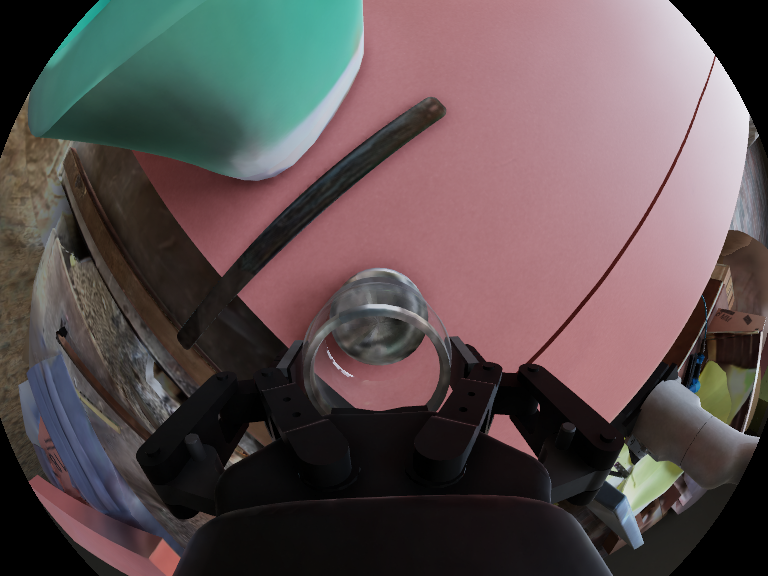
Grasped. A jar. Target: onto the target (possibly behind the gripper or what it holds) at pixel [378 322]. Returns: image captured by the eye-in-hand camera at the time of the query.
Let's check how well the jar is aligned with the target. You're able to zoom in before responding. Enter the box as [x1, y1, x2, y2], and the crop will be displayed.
[280, 250, 430, 400]
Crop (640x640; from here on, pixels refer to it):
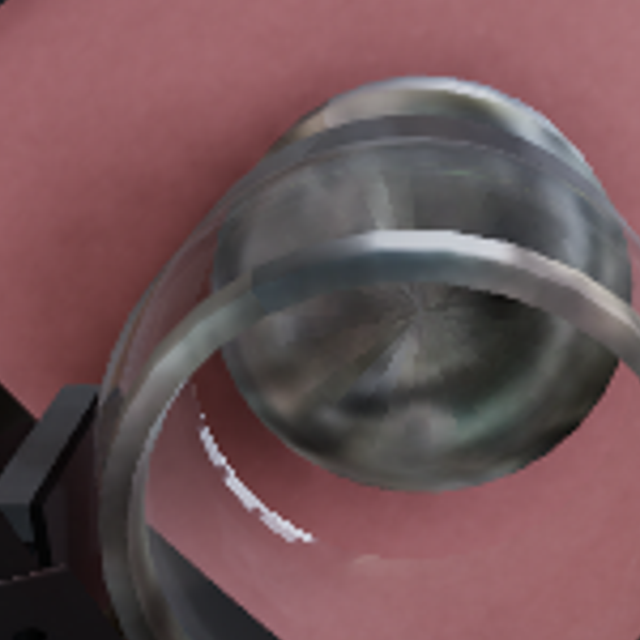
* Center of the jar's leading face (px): (414, 361)
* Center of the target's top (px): (419, 309)
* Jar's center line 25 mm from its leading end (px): (413, 423)
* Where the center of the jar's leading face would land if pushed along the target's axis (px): (415, 337)

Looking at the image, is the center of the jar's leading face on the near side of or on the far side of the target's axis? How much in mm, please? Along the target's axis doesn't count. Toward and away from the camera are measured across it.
4.8 mm to the far side

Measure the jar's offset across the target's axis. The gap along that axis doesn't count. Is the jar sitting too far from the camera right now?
Yes

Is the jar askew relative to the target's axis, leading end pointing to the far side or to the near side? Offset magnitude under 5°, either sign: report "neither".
neither

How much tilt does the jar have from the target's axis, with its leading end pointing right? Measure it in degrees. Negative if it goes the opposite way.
-0.8
